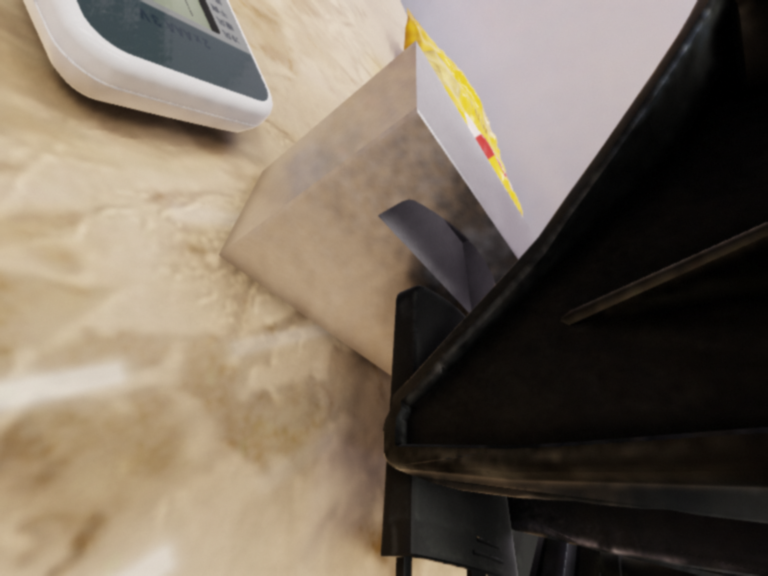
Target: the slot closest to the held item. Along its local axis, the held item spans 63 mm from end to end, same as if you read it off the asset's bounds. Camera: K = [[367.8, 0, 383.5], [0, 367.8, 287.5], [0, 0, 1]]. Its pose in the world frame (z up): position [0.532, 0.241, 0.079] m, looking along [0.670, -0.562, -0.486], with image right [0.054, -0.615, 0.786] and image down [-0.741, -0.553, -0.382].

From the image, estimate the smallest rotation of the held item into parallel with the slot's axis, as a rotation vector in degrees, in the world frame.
[0, 0, 1]
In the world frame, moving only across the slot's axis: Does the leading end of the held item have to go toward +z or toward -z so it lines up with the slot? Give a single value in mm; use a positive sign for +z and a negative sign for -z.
11
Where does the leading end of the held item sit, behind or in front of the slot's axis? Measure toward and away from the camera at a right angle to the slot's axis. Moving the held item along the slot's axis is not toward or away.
Behind
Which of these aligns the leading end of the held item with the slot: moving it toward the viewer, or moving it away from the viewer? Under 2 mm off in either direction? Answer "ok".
Toward
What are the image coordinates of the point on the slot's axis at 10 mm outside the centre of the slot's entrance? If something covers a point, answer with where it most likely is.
(457, 293)
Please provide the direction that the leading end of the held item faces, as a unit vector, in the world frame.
[1.00, -0.02, 0.00]
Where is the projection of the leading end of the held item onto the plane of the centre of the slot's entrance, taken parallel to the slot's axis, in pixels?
(449, 312)
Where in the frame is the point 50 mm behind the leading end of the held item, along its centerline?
(465, 530)
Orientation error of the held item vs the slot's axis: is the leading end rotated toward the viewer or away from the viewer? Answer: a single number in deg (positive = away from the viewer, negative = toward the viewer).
1
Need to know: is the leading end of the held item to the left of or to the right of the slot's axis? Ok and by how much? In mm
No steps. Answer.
Left, 2 mm
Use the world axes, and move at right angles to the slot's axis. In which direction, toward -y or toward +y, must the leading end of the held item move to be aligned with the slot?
+y
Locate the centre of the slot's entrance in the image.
(453, 262)
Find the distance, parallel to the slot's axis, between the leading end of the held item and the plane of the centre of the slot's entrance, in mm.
1 mm
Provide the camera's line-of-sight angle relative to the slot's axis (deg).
44°
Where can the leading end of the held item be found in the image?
(450, 316)
